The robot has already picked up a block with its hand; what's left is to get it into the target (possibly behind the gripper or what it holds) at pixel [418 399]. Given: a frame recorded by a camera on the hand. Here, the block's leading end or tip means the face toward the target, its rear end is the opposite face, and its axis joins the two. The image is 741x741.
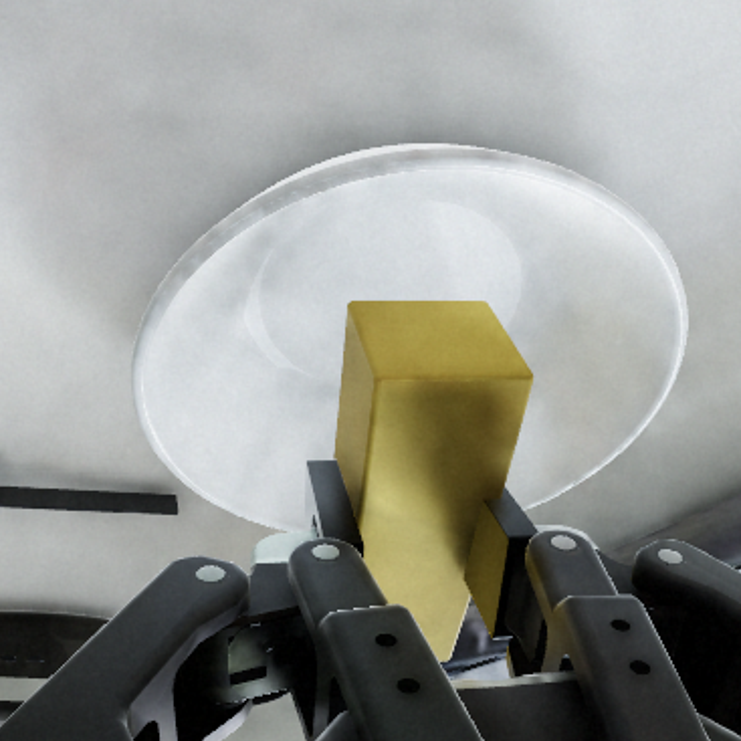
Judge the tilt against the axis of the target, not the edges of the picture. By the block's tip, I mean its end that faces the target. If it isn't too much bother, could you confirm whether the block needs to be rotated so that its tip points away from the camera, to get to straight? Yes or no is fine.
No
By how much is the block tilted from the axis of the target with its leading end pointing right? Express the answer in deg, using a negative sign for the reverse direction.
-4
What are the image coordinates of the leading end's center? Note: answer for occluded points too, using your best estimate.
[394, 461]
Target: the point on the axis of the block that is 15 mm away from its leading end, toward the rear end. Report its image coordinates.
[407, 508]
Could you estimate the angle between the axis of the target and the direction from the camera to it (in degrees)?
51
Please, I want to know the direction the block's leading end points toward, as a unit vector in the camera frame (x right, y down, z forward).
[-0.02, -0.67, 0.74]
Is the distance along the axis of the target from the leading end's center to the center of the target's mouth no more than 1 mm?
No
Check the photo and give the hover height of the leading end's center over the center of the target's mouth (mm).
16.7
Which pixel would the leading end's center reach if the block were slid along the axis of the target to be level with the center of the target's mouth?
[385, 404]
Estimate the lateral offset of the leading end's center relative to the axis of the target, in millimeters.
8.1
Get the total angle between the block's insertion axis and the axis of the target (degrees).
14
